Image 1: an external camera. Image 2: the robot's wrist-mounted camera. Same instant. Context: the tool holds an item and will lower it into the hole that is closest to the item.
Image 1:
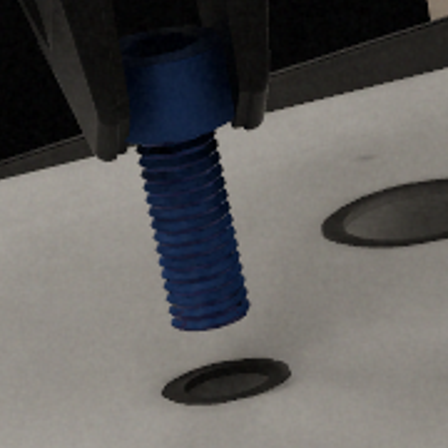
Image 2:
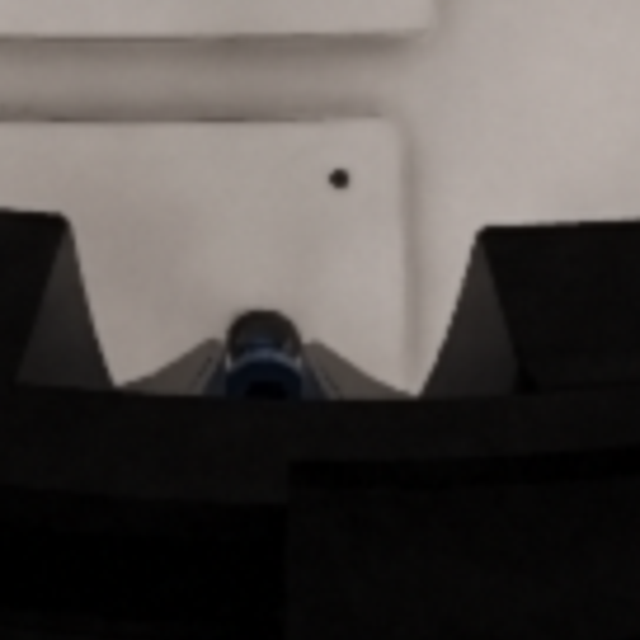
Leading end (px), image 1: (211, 318)
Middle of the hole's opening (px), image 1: (226, 381)
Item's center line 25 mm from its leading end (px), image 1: (170, 79)
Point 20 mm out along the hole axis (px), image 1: (191, 191)
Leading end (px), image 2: (264, 361)
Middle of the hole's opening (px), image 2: (263, 344)
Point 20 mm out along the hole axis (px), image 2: (263, 369)
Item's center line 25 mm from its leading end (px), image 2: (262, 393)
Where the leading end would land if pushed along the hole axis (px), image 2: (264, 354)
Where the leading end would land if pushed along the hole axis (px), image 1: (222, 376)
